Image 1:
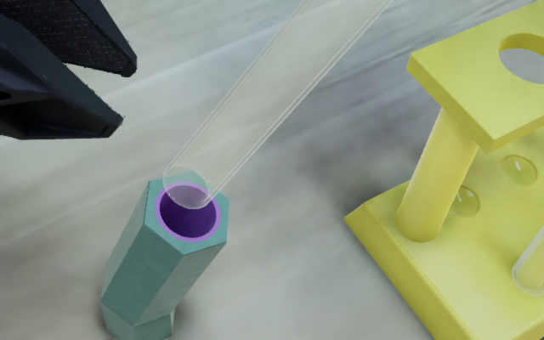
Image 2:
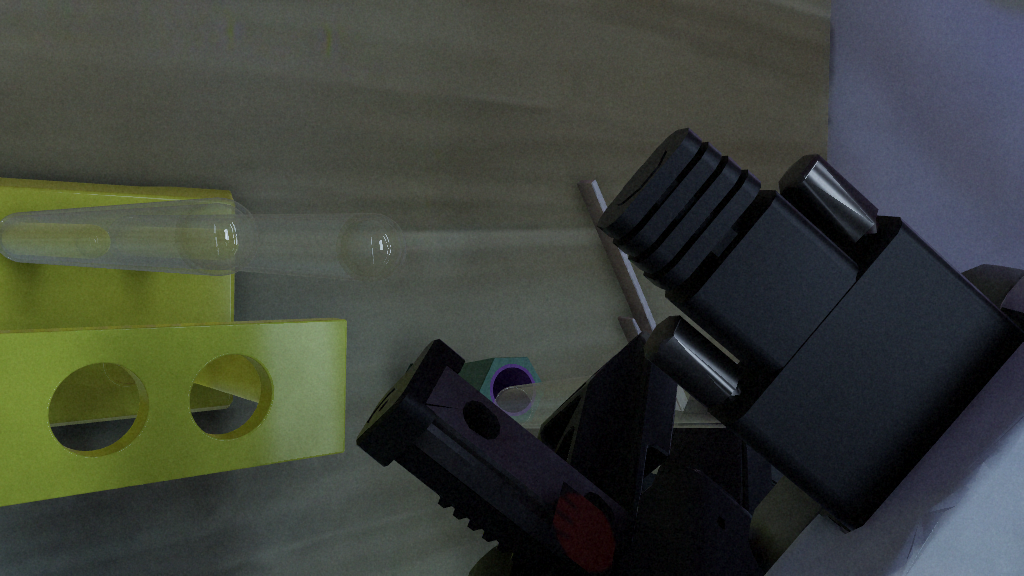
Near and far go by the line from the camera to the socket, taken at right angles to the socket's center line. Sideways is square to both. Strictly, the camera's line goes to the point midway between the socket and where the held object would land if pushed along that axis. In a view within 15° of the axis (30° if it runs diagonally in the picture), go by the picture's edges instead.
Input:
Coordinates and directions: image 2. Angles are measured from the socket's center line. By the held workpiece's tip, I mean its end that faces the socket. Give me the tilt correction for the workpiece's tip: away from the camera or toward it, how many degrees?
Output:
Toward the camera, 11°
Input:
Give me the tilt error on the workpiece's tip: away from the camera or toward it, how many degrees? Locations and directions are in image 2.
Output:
Away from the camera, 11°
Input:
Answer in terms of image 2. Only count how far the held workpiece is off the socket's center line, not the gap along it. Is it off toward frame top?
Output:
No
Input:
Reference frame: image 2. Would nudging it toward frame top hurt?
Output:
No
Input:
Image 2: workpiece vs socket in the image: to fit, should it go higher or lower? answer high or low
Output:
high
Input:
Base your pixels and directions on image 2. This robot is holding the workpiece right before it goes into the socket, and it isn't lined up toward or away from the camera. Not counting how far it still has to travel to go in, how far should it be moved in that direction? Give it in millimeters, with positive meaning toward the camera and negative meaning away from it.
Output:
-2 mm
